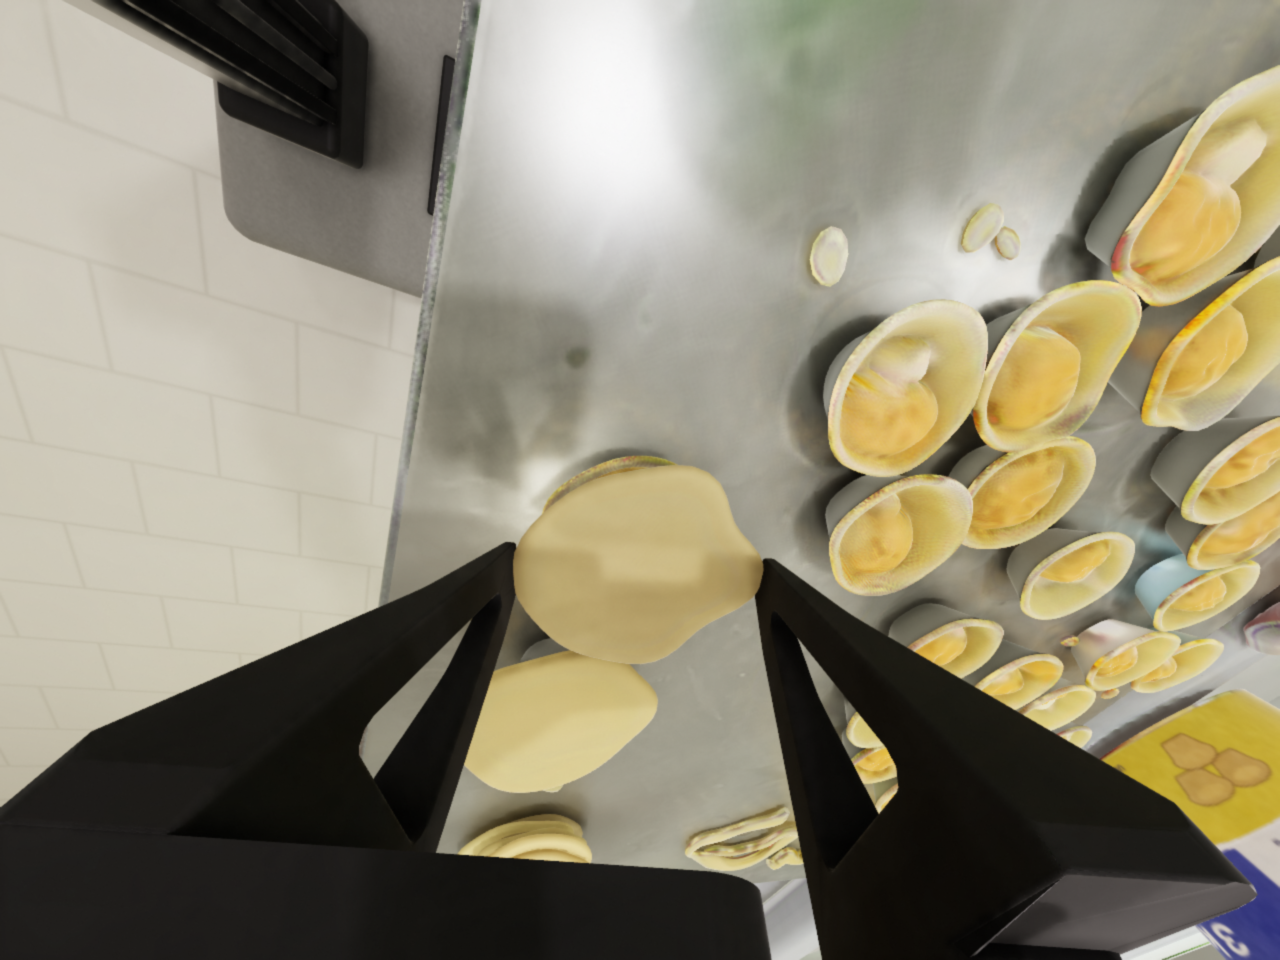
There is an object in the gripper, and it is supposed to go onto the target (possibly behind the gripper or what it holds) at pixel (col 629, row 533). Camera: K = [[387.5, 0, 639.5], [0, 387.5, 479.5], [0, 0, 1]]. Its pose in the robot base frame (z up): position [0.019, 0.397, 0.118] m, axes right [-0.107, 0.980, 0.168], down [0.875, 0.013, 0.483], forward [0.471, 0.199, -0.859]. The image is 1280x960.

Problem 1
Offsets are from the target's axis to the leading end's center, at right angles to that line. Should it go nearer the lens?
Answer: Yes
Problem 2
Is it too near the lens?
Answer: No
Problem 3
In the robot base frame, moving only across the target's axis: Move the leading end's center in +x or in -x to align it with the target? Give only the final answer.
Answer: -x
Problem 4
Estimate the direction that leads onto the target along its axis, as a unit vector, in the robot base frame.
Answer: [0.00, 0.00, -1.00]
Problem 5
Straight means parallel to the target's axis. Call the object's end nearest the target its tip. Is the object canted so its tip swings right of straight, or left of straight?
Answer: Right
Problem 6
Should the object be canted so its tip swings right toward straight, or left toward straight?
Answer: Left
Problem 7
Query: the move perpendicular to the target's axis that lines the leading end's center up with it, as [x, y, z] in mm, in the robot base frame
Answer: [-1.9, -3.1, 0.0]
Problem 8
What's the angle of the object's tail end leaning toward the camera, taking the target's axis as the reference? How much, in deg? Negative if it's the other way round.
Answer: 2.7
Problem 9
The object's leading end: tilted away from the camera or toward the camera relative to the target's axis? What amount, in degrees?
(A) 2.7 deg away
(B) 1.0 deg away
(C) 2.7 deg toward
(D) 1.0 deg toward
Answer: A
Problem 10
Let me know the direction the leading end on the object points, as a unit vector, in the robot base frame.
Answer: [-0.01, 0.20, -0.98]
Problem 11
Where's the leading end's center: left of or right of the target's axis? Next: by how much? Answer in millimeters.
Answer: right, 2 mm
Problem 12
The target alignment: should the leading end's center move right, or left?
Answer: left
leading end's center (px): [644, 558]
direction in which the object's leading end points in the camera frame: [0.03, -0.48, 0.87]
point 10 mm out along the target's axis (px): [634, 554]
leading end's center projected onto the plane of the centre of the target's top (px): [638, 538]
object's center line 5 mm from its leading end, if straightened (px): [647, 569]
